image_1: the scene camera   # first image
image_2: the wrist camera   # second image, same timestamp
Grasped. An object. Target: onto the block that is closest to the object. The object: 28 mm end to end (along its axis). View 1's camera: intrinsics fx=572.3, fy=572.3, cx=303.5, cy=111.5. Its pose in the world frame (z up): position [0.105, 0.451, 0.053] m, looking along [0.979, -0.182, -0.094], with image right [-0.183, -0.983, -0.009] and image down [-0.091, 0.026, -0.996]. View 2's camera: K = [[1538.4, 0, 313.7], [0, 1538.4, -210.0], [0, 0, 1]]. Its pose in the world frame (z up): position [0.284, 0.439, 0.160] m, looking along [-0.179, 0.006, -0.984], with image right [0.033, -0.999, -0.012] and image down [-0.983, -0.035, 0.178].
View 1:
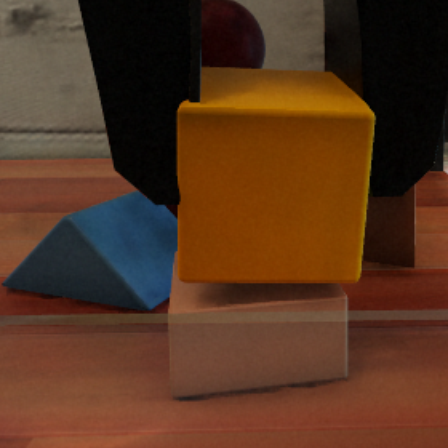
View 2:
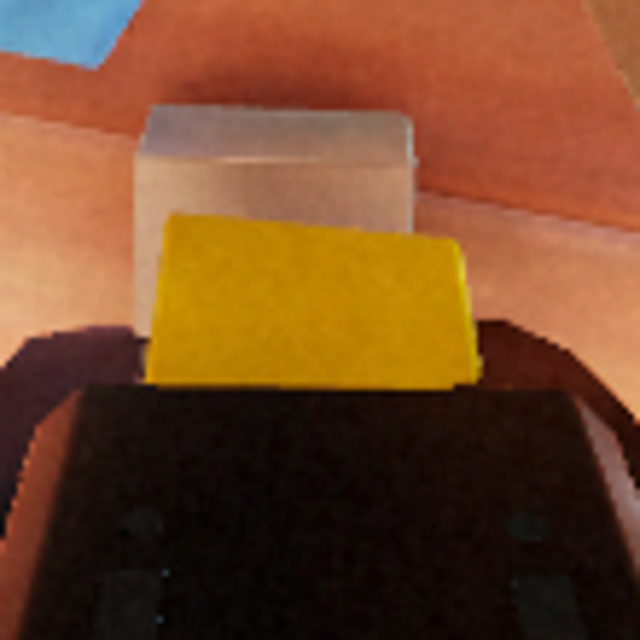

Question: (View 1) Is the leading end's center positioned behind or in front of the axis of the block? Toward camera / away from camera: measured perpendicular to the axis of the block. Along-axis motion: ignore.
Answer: in front
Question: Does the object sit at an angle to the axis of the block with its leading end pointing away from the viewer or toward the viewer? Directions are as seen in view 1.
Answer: away
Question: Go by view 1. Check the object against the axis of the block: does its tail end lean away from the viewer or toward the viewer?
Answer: toward
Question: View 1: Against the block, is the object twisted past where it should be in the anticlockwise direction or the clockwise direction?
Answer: clockwise
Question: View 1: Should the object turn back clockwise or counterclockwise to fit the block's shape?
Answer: counterclockwise
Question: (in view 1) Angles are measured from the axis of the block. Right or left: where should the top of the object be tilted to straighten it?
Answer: left
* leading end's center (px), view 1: (267, 240)
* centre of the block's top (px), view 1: (252, 270)
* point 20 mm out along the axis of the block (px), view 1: (250, 161)
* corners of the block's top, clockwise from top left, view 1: (174, 250), (313, 240), (349, 295), (166, 311)
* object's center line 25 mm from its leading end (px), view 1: (273, 105)
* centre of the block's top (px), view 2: (271, 291)
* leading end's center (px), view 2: (296, 338)
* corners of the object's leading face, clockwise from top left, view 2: (165, 205), (461, 234), (416, 461), (140, 437)
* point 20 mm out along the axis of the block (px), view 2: (262, 403)
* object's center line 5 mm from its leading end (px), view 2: (296, 374)
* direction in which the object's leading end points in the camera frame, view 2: [-0.01, -0.36, 0.93]
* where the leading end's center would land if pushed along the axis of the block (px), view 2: (297, 308)
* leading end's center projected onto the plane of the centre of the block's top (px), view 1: (268, 272)
